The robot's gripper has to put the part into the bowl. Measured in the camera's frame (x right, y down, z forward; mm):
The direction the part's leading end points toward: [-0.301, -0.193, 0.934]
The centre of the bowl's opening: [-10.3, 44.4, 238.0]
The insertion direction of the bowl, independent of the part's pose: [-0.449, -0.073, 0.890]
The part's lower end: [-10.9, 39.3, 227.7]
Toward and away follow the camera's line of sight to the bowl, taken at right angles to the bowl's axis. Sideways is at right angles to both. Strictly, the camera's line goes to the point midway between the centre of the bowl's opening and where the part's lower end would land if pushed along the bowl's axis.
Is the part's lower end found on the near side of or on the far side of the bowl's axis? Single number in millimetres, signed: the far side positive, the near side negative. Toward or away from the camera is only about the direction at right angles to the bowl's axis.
-7
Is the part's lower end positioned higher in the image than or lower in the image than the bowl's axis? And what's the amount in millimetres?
Higher, 2 mm
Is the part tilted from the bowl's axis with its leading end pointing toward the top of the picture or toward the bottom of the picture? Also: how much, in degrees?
Up, 10°
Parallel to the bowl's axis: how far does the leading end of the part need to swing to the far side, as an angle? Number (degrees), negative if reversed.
-4
